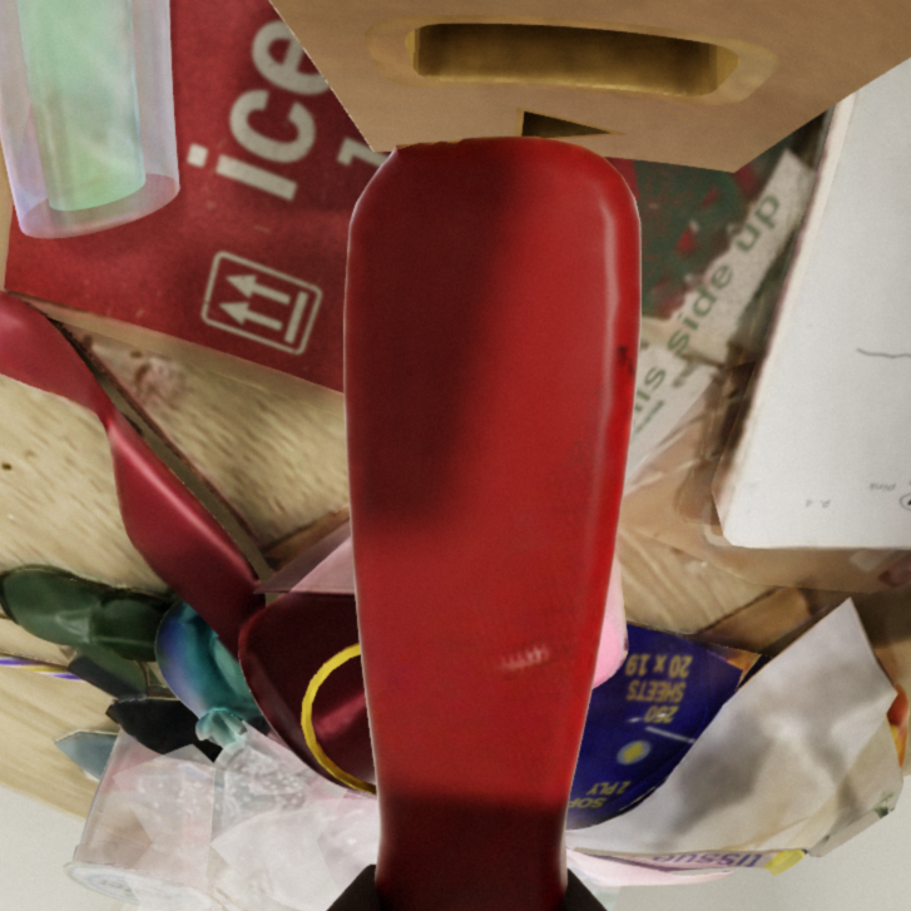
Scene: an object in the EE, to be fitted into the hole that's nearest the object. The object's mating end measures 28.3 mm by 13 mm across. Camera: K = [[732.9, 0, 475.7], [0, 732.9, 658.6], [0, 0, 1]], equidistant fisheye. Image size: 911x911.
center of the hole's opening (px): (571, 58)
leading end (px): (499, 142)
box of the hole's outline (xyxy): [399, 24, 751, 100]
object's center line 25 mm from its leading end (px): (490, 388)
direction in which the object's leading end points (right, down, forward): [0.03, -0.88, -0.48]
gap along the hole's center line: 9.6 mm
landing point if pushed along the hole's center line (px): (501, 55)

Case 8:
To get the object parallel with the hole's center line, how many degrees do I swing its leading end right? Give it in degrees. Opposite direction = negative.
-1

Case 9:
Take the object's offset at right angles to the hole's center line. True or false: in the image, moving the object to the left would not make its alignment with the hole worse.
False

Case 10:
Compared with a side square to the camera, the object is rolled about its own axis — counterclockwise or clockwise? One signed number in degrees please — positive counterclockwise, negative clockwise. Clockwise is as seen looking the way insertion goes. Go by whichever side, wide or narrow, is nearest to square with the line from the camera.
9

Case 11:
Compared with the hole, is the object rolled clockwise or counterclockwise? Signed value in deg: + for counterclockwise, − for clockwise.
9

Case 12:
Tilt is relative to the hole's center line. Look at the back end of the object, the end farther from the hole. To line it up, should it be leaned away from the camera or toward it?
Toward it
